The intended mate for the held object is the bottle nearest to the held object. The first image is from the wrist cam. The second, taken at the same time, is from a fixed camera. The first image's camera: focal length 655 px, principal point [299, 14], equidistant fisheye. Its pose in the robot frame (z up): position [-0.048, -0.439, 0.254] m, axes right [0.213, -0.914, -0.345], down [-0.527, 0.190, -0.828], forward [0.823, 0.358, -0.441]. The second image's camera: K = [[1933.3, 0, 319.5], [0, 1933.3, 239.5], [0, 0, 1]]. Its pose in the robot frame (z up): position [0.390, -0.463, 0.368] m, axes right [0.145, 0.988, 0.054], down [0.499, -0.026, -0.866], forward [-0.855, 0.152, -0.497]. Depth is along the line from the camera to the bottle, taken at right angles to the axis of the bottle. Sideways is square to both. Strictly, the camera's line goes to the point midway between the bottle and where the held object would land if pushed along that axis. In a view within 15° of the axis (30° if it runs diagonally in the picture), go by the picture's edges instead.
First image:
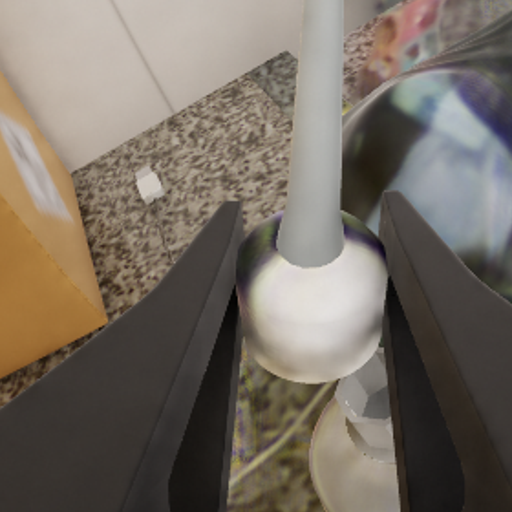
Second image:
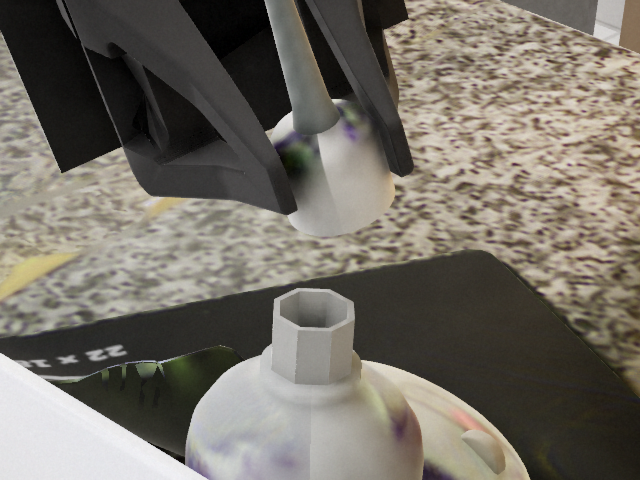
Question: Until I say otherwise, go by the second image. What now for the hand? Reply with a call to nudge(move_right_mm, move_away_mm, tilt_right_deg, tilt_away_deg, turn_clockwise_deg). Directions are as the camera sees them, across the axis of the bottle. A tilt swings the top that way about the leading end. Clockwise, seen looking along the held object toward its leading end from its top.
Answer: nudge(-4.6, -2.3, 17, 8, 0)

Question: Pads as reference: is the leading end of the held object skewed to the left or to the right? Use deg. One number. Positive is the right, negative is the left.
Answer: -1
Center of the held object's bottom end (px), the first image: [312, 325]
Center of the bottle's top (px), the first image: [379, 385]
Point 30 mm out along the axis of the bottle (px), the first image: [335, 310]
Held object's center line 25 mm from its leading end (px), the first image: [310, 234]
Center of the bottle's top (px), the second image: [314, 308]
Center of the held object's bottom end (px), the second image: [341, 201]
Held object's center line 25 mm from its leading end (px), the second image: [313, 111]
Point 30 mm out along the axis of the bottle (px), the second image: [321, 195]
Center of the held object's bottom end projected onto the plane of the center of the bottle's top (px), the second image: [334, 305]
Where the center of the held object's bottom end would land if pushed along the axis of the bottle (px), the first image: [356, 391]
